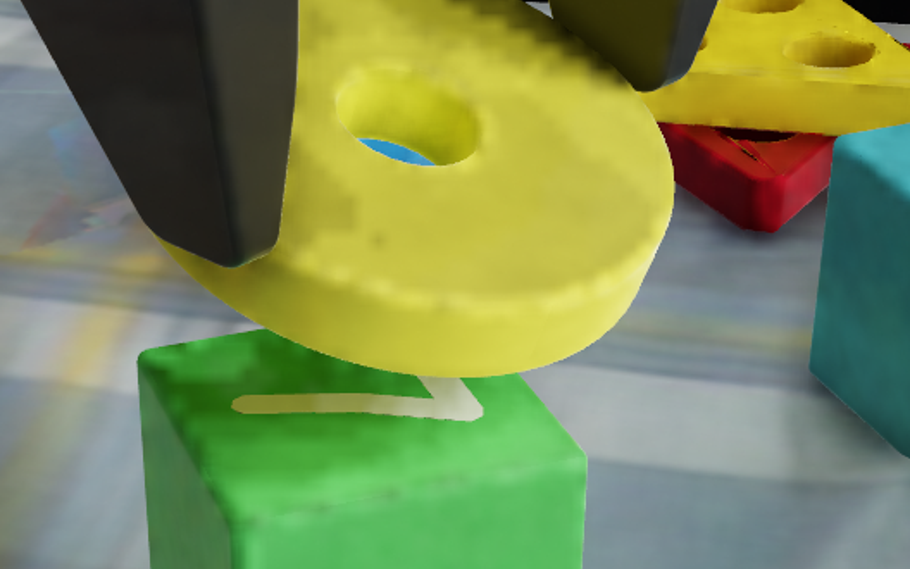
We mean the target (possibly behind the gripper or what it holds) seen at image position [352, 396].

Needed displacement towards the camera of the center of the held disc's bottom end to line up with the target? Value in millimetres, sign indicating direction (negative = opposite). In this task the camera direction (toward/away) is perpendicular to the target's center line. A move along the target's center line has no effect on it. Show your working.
Lower end at (384, 189), target at (352, 396)
Gap along the axis ≈ 16.3 mm
Pushed straight on, it lands at (384, 364)
Its miss has a component of 31.4 px further from the camera
Scale that way ≈ 5.89 px/mm
Offset = 31.4 / 5.89 = 5.3 mm
=> +5.3

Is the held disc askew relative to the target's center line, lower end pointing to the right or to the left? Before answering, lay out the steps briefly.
Lower end at (384, 189)
10 mm back along its center line: (417, 91)
If it were straight, that would be at (384, 73)
The difference has a component of 33.3 px to the right
At about 12.75 px/mm, that's 33.3 / 12.75 = 2.6 mm
Its top leans asin(2.6 / 10) = 15° that way, so its lower end points to the left
=> left

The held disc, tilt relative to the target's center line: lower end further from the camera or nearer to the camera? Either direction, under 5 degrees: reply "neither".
further

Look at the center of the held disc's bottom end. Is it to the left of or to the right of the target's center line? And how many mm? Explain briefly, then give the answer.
Lower end at (384, 189), target at (352, 396)
Gap along the axis ≈ 16.3 mm
Pushed straight on, it lands at (384, 364)
Its miss has a component of 31.8 px to the right
Scale that way ≈ 11.89 px/mm
Offset = 31.8 / 11.89 = 2.7 mm
=> 2.7 mm right
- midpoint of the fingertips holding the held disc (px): (432, 149)
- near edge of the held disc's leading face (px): (368, 371)
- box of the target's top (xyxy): [130, 288, 595, 524]
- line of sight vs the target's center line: 60 degrees
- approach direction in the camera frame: [0.03, 0.84, 0.55]
